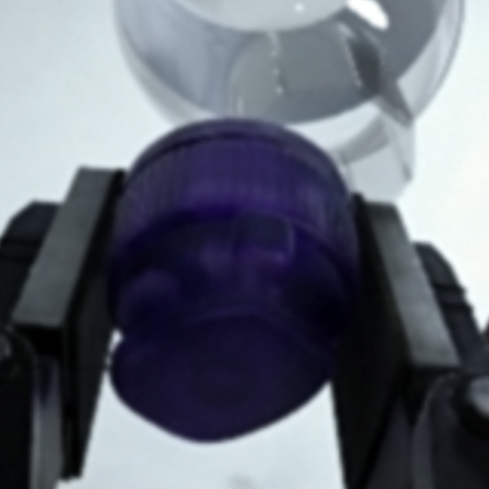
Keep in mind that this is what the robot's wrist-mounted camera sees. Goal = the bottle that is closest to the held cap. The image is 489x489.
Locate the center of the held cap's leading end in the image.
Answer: (234, 218)

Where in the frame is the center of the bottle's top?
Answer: (325, 164)

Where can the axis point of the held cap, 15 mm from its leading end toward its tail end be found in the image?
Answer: (230, 297)

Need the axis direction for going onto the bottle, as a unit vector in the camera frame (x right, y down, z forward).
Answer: [-0.04, -0.65, 0.76]

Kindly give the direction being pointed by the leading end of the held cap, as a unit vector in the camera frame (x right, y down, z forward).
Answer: [0.03, -0.64, 0.77]

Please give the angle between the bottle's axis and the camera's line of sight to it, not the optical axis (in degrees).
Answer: 37.1

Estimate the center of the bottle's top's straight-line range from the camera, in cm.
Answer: 10.2 cm

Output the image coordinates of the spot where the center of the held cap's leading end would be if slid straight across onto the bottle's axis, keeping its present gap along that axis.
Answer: (331, 189)

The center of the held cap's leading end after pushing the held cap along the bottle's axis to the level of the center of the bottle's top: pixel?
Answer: (233, 193)

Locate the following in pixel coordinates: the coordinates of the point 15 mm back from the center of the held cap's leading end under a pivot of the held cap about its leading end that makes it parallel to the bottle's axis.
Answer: (238, 298)

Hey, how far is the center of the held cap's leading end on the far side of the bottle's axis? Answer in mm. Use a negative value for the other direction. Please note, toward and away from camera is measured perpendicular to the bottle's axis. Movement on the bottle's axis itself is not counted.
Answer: 2.8

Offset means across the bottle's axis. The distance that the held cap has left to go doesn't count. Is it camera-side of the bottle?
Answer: No.

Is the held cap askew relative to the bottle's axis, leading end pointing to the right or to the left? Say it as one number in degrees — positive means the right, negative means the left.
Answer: 3.5

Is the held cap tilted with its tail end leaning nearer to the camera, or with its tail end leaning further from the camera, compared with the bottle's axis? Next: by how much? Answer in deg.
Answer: 1.2° nearer
